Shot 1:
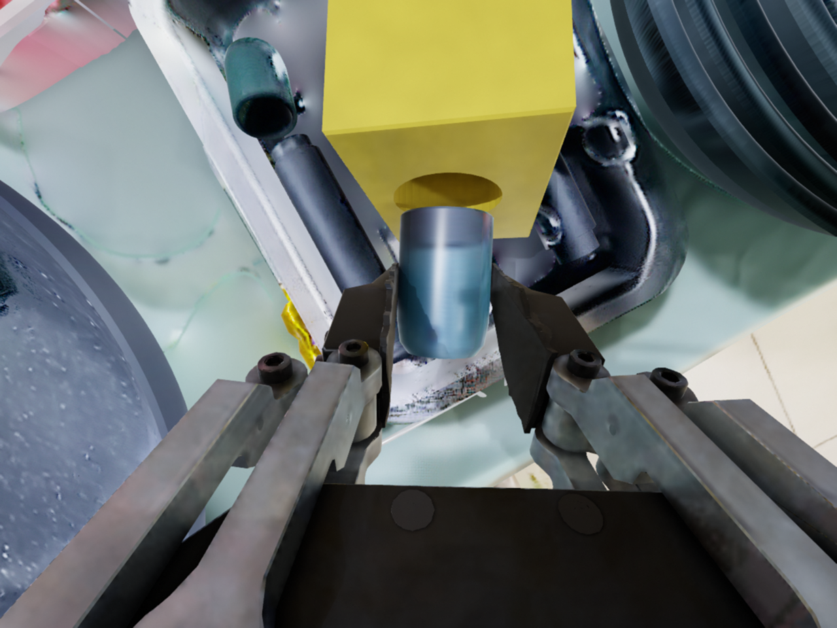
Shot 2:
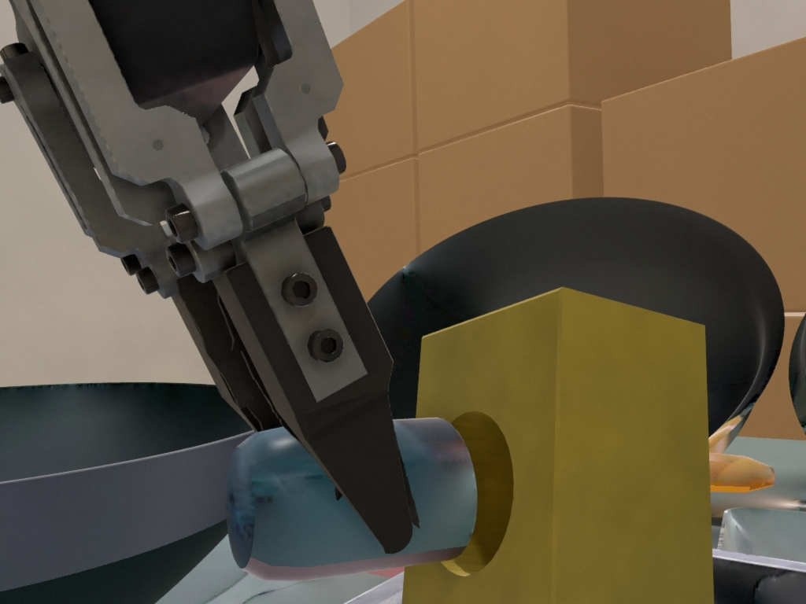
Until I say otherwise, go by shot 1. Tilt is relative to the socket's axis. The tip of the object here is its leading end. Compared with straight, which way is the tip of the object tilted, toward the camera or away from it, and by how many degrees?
Toward the camera, 11°
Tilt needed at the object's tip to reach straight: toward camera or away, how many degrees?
Away, 11°
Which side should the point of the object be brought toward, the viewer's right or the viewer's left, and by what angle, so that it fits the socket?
The viewer's left, 2°
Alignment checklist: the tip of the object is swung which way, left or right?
right
